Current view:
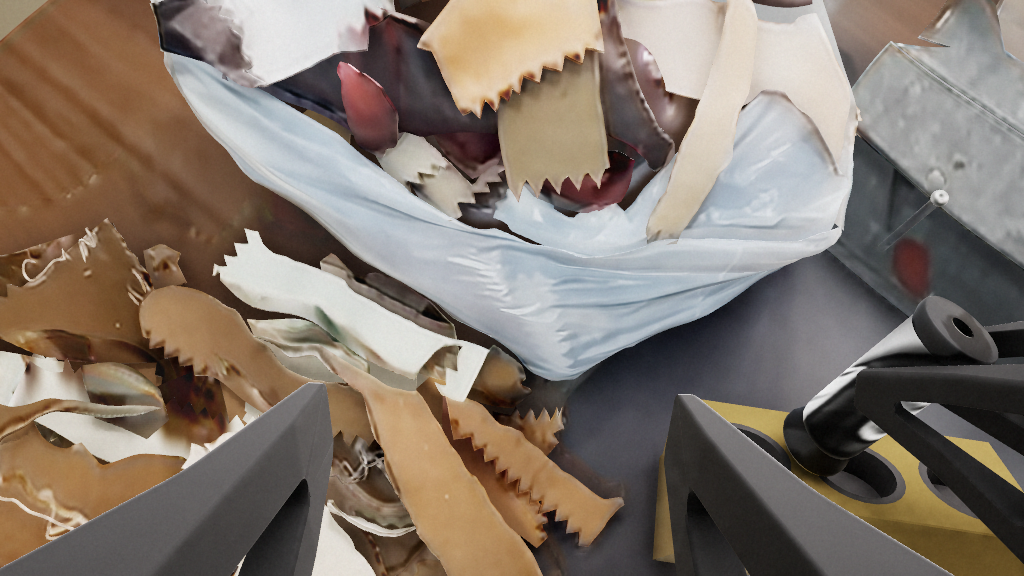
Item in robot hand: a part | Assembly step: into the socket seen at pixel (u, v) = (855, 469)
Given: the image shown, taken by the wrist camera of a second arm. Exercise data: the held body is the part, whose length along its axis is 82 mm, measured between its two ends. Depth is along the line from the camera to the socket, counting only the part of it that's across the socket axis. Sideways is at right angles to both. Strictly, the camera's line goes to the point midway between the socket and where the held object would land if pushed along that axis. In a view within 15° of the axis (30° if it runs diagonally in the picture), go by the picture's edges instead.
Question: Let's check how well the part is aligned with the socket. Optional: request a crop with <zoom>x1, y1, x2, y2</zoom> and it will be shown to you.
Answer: <zoom>574, 126, 1024, 576</zoom>
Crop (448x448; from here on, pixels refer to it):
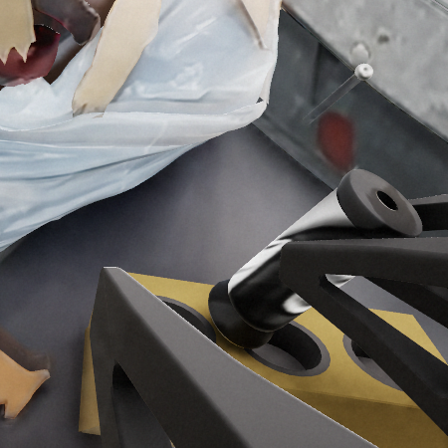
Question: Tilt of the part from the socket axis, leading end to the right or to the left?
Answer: left
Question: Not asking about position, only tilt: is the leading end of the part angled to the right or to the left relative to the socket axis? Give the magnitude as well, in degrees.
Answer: 22 degrees left
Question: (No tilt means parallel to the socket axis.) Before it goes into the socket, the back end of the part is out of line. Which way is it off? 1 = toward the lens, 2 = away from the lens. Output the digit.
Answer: 1
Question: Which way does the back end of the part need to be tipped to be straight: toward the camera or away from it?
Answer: The back end needs to be tipped away from the camera.
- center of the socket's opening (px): (279, 341)
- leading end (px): (235, 317)
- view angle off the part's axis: 50 degrees
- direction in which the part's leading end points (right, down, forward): [-0.34, 0.62, 0.71]
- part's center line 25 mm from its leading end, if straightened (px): (254, 268)
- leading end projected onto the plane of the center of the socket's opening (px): (230, 330)
